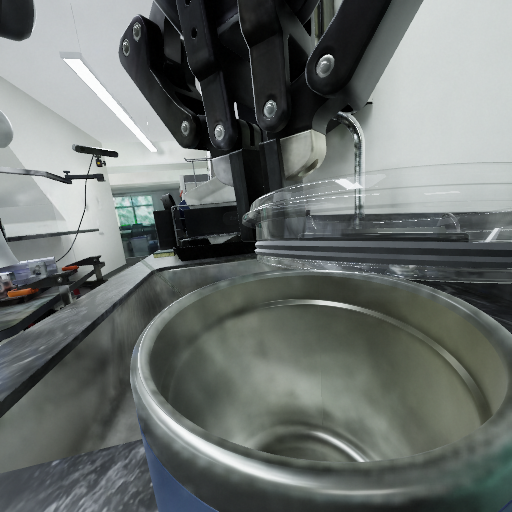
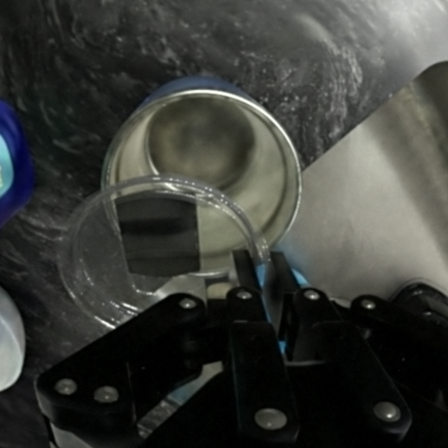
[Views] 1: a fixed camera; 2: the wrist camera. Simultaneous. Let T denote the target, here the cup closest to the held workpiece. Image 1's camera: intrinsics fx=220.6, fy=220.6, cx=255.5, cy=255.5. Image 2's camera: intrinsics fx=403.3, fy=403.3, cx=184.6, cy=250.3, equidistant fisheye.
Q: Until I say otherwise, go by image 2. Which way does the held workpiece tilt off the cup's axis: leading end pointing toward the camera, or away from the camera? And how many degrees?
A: toward, 10 degrees
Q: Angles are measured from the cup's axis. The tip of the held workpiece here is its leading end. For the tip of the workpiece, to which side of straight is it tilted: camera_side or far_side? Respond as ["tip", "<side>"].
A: ["tip", "camera_side"]
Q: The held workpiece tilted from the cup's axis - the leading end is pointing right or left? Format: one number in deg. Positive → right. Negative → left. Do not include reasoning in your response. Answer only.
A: 0
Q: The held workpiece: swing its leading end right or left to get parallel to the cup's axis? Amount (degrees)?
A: 0 degrees
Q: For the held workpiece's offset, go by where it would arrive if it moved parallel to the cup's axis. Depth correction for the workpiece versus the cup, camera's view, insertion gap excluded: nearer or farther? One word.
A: nearer
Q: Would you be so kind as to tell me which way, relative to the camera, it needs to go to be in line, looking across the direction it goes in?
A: Toward the camera
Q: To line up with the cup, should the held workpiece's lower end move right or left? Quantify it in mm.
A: right, 15.7 mm
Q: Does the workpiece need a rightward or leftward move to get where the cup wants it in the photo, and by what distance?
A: Rightward, 15.7 mm
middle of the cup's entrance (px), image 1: (299, 306)
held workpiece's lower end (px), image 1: (372, 263)
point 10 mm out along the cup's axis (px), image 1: (297, 273)
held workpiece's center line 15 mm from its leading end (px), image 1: (374, 220)
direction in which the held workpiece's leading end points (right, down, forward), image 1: [-0.02, 1.00, 0.05]
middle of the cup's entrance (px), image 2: (202, 191)
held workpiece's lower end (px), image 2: (164, 252)
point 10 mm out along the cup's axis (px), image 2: (203, 200)
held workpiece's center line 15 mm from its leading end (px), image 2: (162, 275)
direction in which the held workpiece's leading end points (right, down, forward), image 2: [0.03, -0.62, 0.79]
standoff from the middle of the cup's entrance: 7.5 mm
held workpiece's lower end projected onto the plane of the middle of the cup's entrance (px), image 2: (165, 244)
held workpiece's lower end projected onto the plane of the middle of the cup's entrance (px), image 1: (372, 284)
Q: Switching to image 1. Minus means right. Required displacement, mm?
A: 22.2 mm
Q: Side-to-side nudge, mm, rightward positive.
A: -22.2 mm
